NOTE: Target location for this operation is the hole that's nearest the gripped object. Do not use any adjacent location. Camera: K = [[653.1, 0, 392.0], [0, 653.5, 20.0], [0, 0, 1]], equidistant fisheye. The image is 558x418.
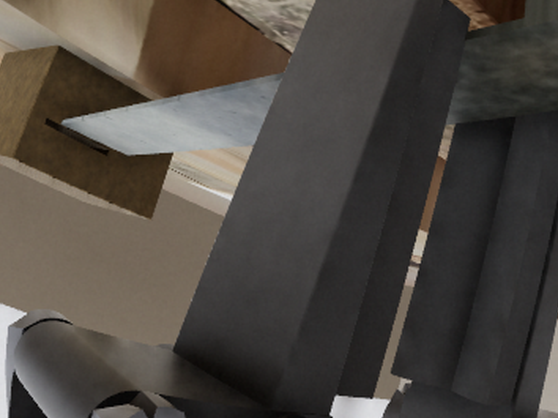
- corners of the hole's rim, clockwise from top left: [46, 117], [109, 149], [107, 155], [44, 124]
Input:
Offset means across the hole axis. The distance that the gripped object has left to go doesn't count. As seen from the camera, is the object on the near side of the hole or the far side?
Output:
far
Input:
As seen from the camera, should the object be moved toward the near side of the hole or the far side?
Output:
near
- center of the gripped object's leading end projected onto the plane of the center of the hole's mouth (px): [81, 136]
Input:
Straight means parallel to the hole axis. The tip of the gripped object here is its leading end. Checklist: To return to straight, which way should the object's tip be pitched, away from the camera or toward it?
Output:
The tip should be pitched 6° toward the camera.
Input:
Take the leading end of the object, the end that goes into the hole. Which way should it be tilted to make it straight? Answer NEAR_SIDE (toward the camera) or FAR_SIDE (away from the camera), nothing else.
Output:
NEAR_SIDE
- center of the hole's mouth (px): [77, 137]
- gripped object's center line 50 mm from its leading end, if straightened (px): [177, 146]
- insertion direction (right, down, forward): [-0.81, 0.09, 0.58]
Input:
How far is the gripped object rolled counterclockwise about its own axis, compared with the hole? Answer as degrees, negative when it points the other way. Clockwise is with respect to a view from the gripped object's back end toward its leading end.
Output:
0
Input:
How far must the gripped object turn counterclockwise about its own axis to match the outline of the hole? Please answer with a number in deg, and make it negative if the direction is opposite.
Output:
0
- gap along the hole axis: 10.8 mm
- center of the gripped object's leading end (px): [95, 138]
